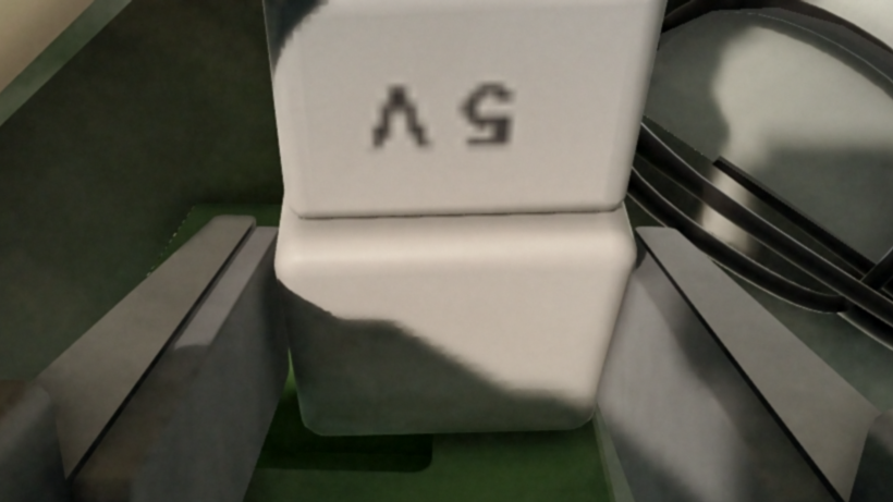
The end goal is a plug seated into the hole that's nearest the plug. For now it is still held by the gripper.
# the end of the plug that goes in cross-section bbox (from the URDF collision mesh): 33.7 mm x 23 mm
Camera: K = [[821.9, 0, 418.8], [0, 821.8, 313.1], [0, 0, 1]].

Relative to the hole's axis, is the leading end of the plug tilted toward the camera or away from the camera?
Away
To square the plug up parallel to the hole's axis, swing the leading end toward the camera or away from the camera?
Toward
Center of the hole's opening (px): (287,397)
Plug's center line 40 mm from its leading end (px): (448,74)
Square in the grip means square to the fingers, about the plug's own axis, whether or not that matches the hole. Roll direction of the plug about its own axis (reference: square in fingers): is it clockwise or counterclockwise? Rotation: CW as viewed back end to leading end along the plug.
Counterclockwise
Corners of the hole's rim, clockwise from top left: (173,337), (437,343), (432,472), (104,464)
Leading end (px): (444,361)
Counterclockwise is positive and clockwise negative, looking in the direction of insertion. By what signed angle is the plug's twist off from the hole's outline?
+3°
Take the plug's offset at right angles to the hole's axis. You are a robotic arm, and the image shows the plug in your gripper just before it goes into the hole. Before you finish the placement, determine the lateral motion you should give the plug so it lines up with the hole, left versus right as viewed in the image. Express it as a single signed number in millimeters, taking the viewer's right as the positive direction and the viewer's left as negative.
-19.5 mm
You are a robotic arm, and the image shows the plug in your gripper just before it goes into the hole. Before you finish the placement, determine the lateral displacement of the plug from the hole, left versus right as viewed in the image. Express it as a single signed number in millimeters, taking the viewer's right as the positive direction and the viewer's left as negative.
+19.5 mm
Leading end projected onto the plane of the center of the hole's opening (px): (443,387)
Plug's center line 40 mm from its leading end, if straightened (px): (450,26)
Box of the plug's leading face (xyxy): [306, 291, 589, 442]
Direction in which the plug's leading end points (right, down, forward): [0.01, 0.67, 0.74]
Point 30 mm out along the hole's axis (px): (264,168)
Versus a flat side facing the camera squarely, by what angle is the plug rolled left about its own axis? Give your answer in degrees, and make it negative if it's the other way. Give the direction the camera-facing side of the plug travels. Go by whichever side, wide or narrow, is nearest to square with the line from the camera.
-3
